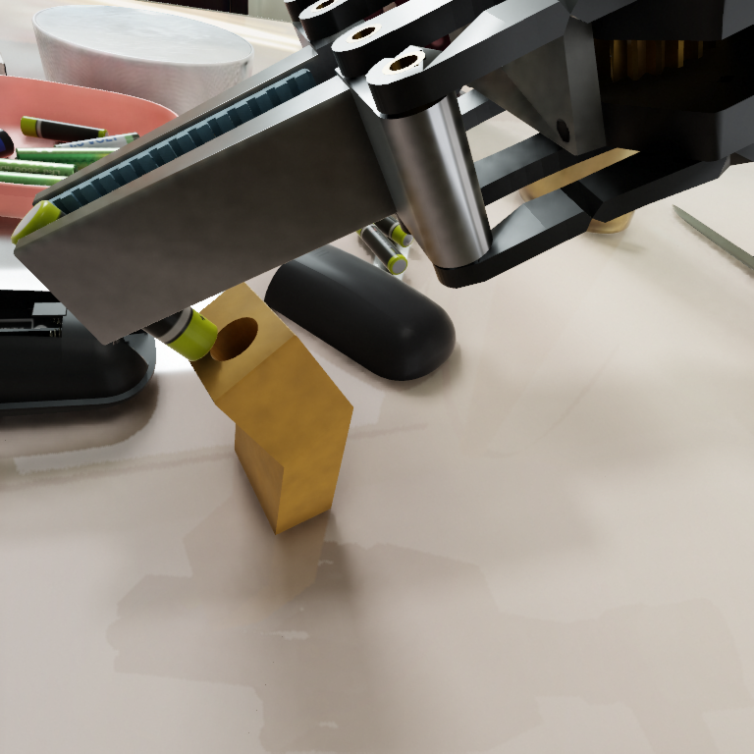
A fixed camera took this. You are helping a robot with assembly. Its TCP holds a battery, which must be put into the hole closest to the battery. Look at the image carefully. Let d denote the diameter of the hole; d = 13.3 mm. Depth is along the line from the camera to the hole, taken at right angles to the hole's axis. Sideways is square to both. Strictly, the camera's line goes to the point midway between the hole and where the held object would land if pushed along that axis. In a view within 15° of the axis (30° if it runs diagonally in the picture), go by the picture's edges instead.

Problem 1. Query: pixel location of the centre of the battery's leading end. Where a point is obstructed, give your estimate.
(207, 346)
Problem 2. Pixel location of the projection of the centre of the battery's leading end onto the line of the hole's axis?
(231, 335)
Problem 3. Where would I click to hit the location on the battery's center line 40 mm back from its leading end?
(48, 234)
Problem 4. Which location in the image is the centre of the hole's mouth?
(233, 338)
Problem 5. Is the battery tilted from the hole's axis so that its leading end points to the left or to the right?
right
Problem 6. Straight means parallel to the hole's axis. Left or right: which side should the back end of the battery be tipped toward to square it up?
Right
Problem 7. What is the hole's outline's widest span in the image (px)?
57 px
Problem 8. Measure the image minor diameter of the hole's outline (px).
31 px
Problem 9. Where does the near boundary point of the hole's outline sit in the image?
(245, 350)
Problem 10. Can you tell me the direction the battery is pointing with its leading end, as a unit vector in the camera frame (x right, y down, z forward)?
[0.57, 0.50, 0.65]
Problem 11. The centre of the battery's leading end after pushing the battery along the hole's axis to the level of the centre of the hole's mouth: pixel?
(209, 348)
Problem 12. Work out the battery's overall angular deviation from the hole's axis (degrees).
11°
